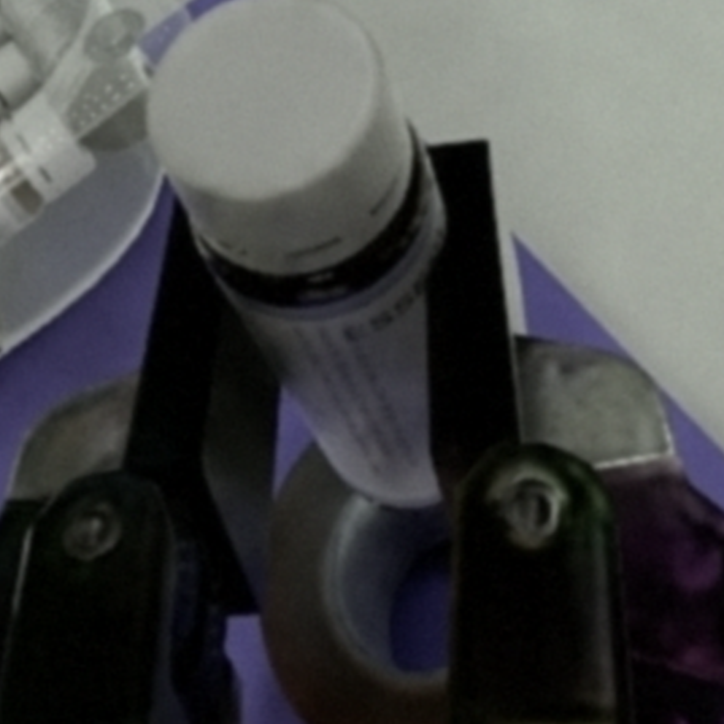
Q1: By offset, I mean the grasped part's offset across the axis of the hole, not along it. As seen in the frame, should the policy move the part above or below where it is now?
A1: Below

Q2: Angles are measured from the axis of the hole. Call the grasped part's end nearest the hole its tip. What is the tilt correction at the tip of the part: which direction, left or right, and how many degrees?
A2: Right, 8°

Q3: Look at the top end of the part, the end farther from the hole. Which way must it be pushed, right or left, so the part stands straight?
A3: Left

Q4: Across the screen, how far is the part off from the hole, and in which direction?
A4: 10.6 mm to the right

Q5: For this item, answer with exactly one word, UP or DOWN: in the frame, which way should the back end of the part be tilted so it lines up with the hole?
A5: UP
